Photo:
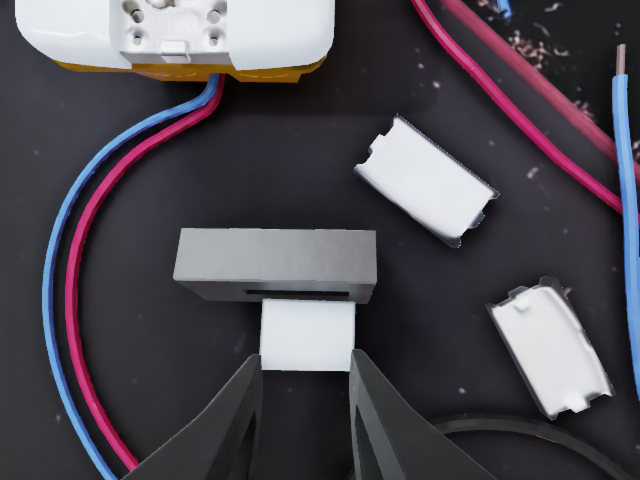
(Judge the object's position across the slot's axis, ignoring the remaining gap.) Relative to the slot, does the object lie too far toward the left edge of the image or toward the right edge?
It lies too far toward the right edge.

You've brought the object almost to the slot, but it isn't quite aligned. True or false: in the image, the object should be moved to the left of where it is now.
True

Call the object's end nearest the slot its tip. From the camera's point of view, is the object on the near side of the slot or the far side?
The far side.

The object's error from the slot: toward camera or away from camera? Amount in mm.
Away from camera, 2.2 mm.

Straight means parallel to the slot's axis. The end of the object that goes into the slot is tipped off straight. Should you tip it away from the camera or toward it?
away

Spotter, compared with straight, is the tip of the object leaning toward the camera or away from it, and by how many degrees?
Toward the camera, 13°
